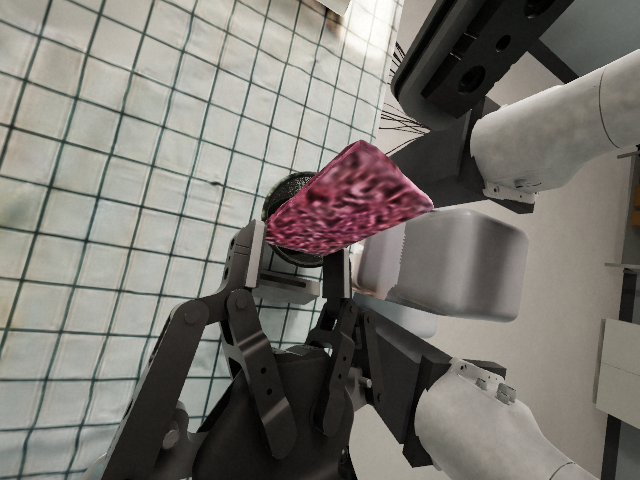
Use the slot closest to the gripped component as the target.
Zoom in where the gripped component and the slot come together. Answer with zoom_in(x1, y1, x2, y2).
zoom_in(120, 60, 410, 350)
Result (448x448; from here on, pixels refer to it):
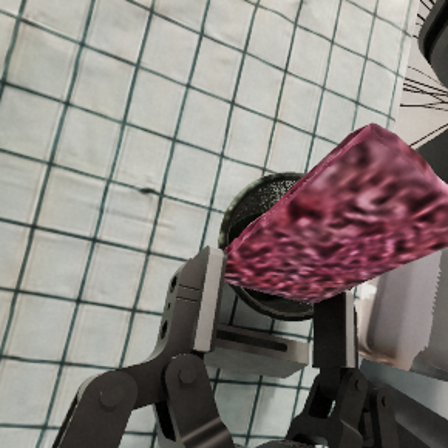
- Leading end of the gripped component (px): [264, 288]
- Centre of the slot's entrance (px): [249, 340]
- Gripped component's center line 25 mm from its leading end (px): [295, 270]
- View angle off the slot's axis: 29°
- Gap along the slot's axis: 86.4 mm
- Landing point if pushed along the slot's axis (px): [215, 348]
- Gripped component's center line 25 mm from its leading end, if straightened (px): [287, 260]

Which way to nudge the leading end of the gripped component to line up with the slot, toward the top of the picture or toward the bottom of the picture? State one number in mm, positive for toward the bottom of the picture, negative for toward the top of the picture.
-11.0

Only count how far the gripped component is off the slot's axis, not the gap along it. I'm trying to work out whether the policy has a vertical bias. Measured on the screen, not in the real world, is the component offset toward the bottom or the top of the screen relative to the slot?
Bottom

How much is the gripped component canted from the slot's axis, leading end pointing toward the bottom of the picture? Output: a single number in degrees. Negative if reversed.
-7

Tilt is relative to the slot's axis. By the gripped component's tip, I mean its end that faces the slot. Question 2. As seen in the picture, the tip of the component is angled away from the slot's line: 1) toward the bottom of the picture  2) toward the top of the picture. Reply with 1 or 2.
2

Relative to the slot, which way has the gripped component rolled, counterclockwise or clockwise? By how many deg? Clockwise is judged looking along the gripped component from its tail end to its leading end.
7° counterclockwise

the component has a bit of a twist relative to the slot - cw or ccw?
ccw
